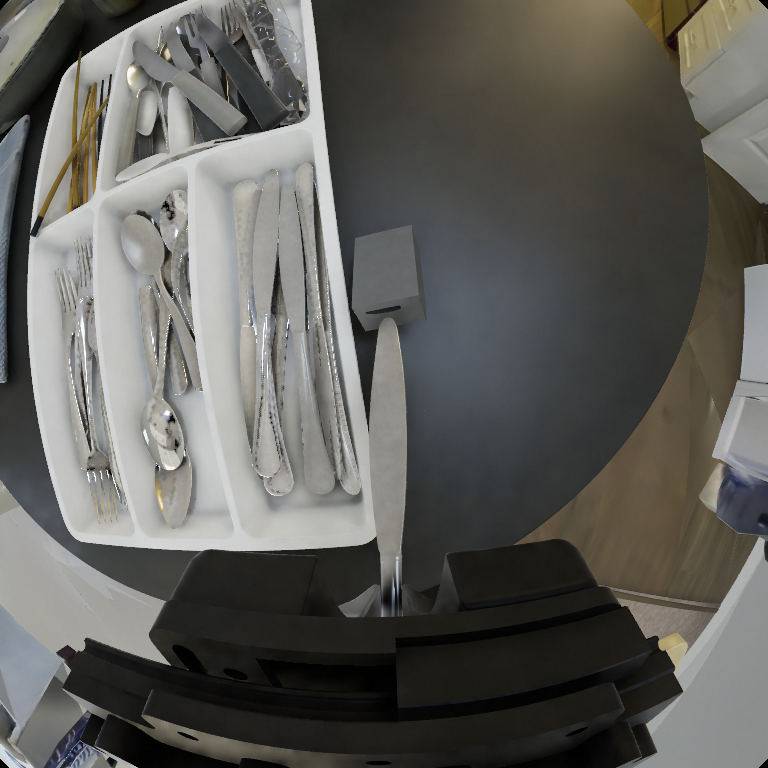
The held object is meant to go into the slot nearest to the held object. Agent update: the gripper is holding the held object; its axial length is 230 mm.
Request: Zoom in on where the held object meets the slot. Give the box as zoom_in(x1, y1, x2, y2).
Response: zoom_in(290, 270, 450, 430)
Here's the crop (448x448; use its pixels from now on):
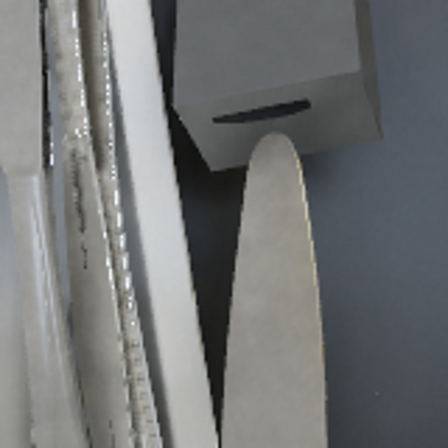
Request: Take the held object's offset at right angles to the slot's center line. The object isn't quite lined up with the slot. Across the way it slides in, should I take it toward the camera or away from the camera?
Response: toward
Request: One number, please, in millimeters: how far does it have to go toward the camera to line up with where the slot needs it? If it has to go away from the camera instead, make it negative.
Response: +2.7 mm
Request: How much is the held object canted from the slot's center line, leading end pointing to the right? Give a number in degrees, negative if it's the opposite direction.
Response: 0.4
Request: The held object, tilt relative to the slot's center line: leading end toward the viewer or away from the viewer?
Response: Toward
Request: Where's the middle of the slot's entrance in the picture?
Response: (261, 114)
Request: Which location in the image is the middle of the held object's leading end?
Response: (273, 133)
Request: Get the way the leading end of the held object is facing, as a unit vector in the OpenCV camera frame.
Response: [-0.01, -0.95, 0.32]
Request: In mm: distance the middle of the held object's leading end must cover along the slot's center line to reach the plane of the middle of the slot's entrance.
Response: 2.3 mm
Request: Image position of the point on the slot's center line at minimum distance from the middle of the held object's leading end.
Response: (262, 124)
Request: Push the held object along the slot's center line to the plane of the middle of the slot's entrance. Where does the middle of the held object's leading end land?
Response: (272, 123)
